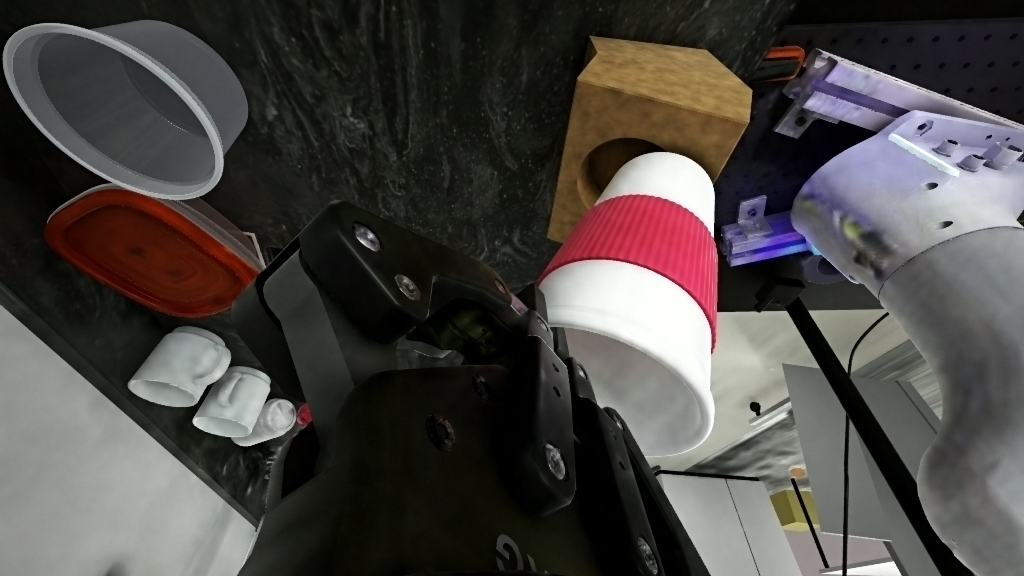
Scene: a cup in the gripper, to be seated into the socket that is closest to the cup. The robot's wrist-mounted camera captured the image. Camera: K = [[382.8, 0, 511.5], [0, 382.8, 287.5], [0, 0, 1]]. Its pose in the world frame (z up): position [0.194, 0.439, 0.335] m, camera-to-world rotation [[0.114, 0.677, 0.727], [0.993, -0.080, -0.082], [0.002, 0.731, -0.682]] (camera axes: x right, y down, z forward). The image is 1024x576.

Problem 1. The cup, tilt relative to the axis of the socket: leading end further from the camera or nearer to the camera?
Further
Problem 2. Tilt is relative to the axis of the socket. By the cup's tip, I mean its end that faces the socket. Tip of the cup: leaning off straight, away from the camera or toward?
Away
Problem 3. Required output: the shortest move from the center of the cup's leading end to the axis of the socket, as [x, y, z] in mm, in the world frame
[-0.2, -20.7, -9.4]
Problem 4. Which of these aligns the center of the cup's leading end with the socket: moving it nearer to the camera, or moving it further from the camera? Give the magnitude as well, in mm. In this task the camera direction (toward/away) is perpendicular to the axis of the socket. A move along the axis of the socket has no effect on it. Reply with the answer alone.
4 mm further
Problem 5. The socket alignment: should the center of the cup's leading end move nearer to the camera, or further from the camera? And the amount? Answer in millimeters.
4 mm further
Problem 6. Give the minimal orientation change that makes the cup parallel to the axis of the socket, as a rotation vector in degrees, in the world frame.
[0, 3, 1]
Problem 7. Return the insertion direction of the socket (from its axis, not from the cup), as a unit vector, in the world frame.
[0.00, 0.41, -0.91]
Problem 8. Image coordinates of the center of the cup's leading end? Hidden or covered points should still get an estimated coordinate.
(658, 198)
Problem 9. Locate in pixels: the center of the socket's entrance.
(627, 187)
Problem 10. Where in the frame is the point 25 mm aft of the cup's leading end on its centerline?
(651, 219)
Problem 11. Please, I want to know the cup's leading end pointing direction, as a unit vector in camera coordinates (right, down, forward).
[0.42, -0.66, 0.63]
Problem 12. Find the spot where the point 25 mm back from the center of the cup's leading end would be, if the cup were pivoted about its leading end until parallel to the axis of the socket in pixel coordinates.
(651, 220)
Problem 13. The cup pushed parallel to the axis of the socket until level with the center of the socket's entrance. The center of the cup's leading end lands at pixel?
(660, 192)
